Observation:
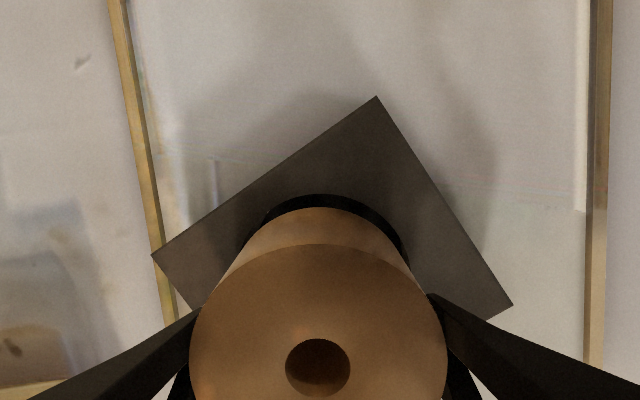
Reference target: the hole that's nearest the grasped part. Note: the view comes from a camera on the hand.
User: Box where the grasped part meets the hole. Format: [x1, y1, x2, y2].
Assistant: [170, 120, 450, 400]
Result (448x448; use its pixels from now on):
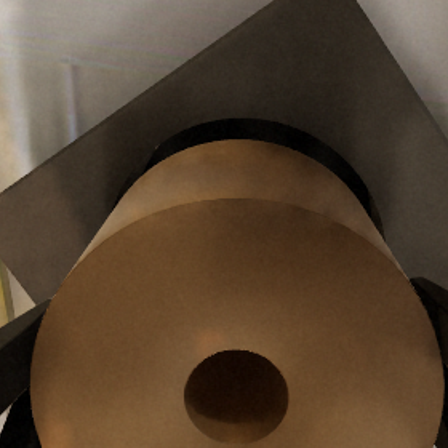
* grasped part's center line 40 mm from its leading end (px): (237, 371)
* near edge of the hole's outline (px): (271, 120)
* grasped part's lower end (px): (239, 277)
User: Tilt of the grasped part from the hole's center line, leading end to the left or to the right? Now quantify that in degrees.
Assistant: left, 4 degrees
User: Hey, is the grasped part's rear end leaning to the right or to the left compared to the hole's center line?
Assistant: right
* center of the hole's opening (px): (243, 256)
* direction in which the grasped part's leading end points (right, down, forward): [0.01, -0.17, 0.98]
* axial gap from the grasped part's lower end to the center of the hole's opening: 4.2 mm
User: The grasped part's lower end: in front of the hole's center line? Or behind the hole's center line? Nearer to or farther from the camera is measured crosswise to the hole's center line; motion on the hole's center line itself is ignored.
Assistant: behind
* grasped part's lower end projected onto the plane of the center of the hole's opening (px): (240, 270)
